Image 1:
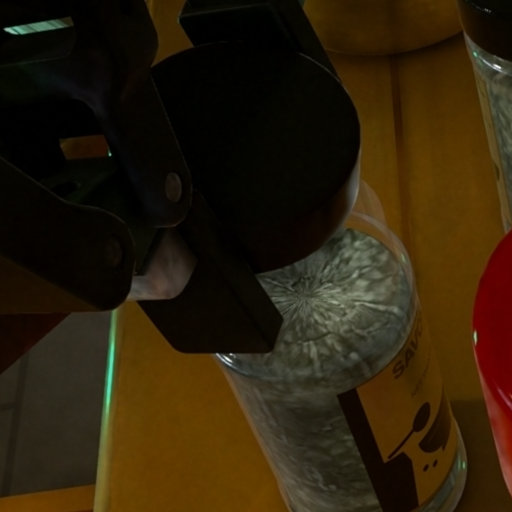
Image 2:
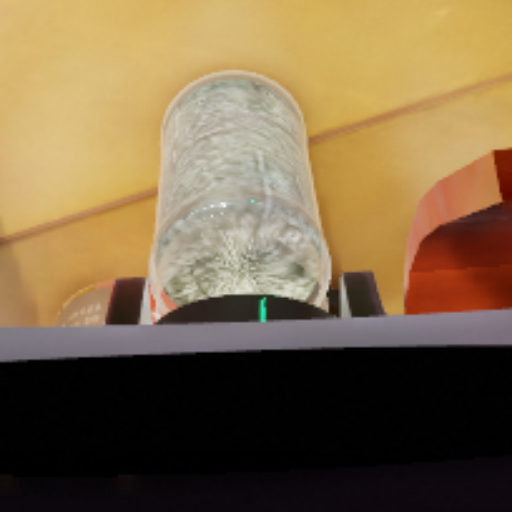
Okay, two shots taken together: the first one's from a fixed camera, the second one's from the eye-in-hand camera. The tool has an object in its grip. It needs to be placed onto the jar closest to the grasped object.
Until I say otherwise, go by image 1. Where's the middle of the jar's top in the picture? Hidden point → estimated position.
(301, 286)

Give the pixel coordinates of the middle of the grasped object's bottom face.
(237, 176)

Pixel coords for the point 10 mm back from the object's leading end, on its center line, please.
(234, 140)

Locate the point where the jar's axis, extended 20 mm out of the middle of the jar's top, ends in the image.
(275, 220)

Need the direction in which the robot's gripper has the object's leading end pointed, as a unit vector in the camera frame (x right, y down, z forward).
[0.02, 0.56, 0.83]

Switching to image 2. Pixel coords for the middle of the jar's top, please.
(239, 280)

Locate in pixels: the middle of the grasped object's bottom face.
(245, 354)

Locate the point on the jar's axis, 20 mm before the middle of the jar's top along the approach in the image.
(242, 335)

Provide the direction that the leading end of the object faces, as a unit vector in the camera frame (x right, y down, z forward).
[-0.01, -0.75, 0.66]

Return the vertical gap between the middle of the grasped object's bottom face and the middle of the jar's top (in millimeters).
31.3 mm

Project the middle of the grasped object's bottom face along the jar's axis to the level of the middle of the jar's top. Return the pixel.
(241, 264)

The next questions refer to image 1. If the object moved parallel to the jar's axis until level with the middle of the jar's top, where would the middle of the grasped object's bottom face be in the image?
(280, 282)

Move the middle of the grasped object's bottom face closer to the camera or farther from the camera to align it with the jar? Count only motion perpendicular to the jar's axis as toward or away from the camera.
closer

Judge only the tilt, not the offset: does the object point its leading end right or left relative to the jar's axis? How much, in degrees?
left, 12 degrees

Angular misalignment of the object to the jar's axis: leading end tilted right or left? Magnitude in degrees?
left, 12 degrees

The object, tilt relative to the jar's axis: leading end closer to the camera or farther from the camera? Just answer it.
farther

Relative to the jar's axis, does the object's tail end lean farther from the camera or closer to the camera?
closer

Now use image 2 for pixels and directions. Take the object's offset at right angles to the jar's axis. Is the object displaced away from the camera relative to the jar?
No

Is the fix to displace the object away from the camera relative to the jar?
Yes
